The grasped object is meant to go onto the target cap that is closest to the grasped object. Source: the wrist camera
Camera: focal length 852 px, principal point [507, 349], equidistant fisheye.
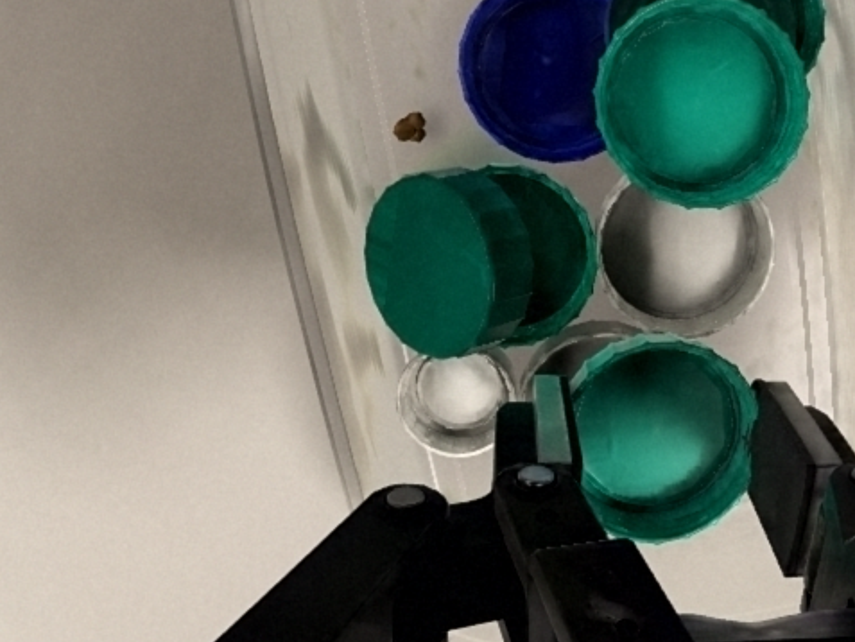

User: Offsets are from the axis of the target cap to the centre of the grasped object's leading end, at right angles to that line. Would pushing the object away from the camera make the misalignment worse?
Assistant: No
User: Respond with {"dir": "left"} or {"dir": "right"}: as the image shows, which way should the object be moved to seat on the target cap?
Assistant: {"dir": "left"}
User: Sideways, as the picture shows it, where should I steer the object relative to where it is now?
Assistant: Further left
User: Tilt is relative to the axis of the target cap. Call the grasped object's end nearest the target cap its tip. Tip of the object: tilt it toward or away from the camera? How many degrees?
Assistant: Toward, 4°
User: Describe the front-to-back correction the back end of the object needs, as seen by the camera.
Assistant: Leaning away from the camera
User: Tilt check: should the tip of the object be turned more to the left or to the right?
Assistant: right
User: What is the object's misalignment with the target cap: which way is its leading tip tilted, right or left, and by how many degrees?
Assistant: Left, 4 degrees
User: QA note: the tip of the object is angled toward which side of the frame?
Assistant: Left
